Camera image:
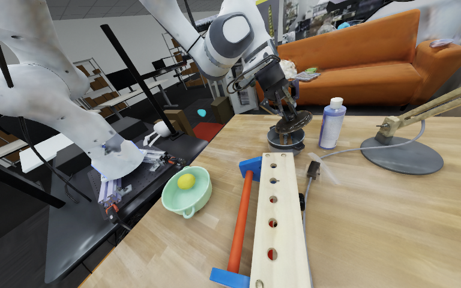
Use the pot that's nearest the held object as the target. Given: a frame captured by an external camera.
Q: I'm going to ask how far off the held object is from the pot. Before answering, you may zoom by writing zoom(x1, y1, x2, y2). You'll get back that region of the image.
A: zoom(230, 90, 330, 190)
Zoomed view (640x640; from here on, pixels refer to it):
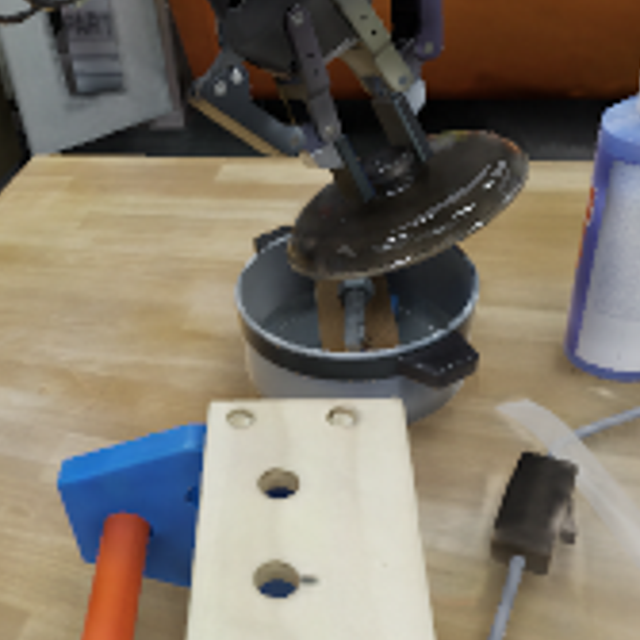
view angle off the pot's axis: 54 degrees
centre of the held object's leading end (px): (399, 210)
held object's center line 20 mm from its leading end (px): (385, 179)
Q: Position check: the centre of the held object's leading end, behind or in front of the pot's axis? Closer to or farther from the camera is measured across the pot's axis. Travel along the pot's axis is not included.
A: behind
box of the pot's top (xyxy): [234, 219, 479, 356]
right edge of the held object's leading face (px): (529, 162)
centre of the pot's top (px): (351, 281)
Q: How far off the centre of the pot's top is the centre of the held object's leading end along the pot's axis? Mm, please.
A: Hard to tell from this far: probably 0 to 48 mm. A closer look would help.
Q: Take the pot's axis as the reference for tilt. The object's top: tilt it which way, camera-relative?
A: Toward the camera.
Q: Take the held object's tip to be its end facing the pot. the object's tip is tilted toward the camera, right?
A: yes
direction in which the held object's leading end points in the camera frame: [0.55, 0.76, 0.35]
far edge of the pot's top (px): (353, 219)
